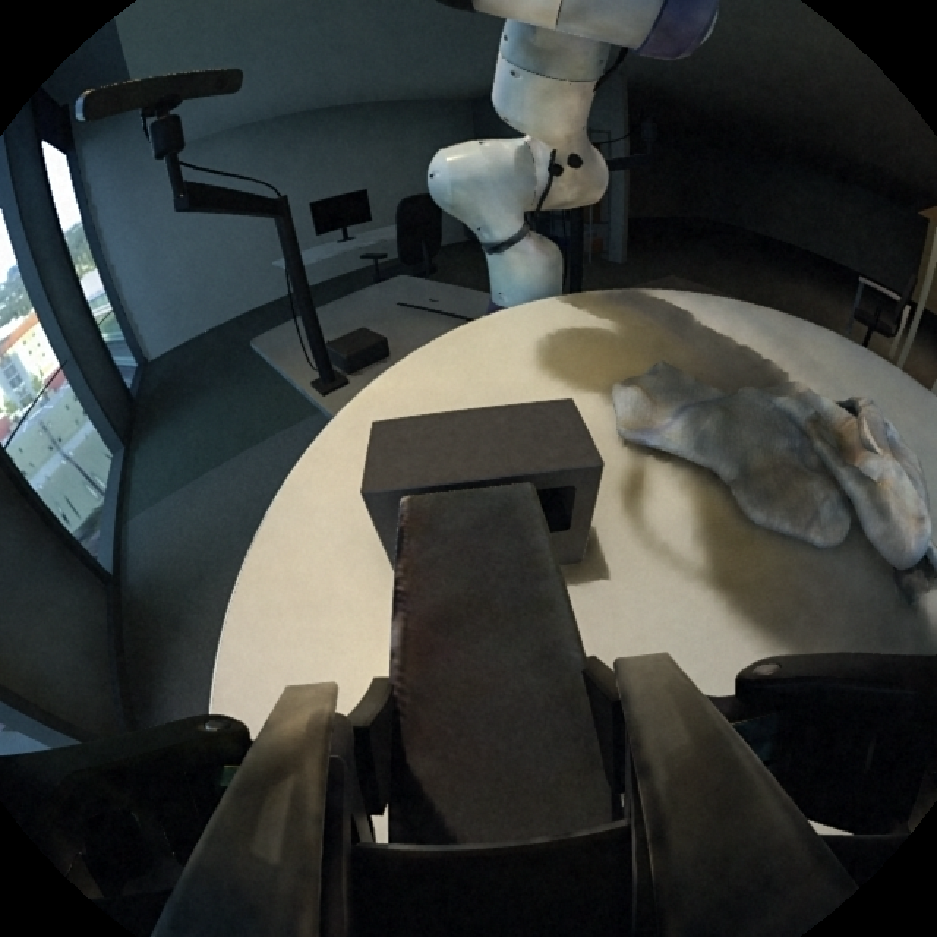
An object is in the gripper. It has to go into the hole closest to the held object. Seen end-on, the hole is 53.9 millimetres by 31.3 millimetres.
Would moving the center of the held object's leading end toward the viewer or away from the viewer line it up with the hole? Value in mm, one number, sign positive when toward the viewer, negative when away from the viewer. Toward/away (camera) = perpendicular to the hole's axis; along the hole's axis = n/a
-17
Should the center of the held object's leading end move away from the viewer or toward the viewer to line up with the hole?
away
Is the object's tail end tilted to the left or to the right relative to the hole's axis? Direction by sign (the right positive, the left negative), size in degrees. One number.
1
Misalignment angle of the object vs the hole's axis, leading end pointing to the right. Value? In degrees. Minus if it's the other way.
-1
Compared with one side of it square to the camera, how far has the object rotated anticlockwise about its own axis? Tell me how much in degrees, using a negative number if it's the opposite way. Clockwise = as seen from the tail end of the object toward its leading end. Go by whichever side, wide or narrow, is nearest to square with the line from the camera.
1
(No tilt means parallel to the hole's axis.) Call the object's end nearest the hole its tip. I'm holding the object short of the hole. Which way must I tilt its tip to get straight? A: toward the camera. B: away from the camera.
A
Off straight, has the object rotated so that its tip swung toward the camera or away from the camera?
Away from the camera
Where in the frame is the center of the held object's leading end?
x=470, y=513
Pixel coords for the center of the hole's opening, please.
x=513, y=516
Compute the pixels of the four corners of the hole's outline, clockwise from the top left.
x=447, y=500, x=577, y=484, x=569, y=530, x=456, y=544
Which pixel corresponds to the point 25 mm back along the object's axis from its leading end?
x=475, y=562
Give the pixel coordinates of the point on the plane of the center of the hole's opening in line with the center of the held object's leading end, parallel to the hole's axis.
x=468, y=496
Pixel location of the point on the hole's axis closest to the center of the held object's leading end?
x=516, y=532
